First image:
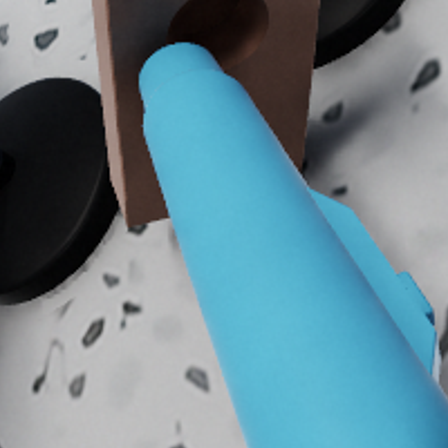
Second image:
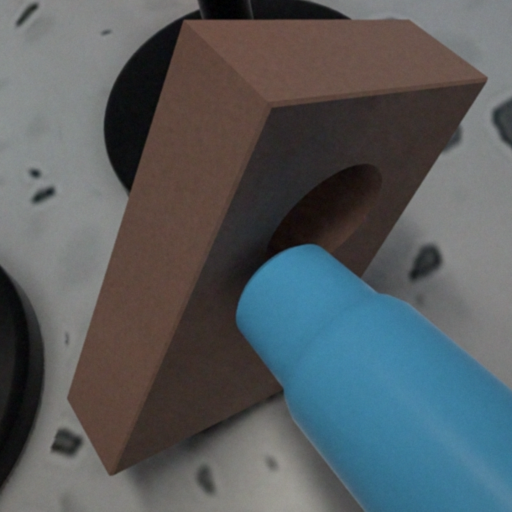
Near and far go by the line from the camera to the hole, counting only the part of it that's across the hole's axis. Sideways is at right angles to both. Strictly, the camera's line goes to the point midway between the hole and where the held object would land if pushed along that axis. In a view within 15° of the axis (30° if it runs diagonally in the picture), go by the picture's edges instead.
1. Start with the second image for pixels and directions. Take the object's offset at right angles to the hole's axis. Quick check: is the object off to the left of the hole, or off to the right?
It's off to the left.
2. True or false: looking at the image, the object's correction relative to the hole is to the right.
True
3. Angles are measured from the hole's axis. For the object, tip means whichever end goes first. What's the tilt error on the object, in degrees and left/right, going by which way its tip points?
4° left
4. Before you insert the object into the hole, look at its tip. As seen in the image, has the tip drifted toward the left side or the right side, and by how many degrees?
The left side, 4 degrees
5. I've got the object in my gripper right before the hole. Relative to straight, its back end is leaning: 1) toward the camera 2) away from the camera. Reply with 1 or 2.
1
